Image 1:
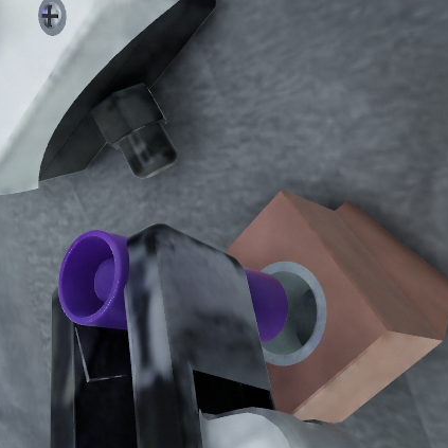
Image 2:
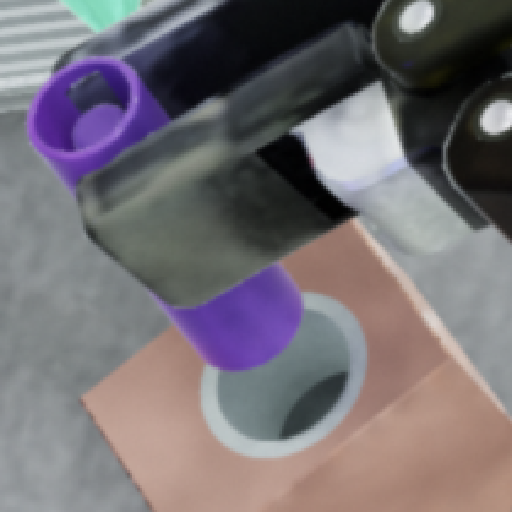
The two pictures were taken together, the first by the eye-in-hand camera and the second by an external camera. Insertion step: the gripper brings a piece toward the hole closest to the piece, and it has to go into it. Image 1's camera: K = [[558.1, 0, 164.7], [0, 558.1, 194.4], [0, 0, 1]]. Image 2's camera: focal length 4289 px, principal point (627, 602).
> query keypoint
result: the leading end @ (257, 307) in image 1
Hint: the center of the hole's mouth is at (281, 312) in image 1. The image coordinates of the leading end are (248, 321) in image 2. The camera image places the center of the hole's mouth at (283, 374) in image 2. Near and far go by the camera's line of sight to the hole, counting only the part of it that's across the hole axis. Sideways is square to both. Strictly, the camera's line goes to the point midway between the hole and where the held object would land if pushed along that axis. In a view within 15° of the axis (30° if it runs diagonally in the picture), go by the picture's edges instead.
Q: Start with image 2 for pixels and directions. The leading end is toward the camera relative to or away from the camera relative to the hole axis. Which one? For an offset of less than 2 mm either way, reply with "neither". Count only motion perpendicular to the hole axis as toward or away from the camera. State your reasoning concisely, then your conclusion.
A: Image 2: leading end at (248, 321), hole at (283, 374)
Image 1: leading end at (257, 307), hole at (281, 312)
Let g be the gap along the axis, d the offset away from image 2's camera, and s the offset to the right in image 2
s ≈ 1.5 mm
In image 2 it looks 7.3 mm out along the axis: 0.61 g + 0.8 d = 7.3
In image 1 it looks 4.7 mm out along the axis: 0.6 g - 0.46 d - 0.66 s = 4.7
Solving: g = 10.4 mm, d = 1.2 mm
Answer: neither

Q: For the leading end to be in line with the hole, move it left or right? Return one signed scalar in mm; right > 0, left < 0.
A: -1.5

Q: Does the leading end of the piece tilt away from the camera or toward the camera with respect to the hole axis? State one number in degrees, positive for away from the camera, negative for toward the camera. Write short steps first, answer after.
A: If it were straight, the piece would be seen about 38° from end-on
It's seen about 42° from end-on
Its tail end leans 42 - 38 = 4° away from the camera, so its leading end points toward the camera
Answer: -4
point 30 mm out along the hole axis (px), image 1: (181, 294)
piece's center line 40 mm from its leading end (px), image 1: (110, 280)
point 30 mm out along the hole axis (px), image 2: (170, 260)
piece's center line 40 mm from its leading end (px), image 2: (100, 130)
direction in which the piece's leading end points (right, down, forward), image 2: [0.34, 0.47, 0.81]
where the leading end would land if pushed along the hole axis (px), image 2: (286, 359)
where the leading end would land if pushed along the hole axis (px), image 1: (288, 313)
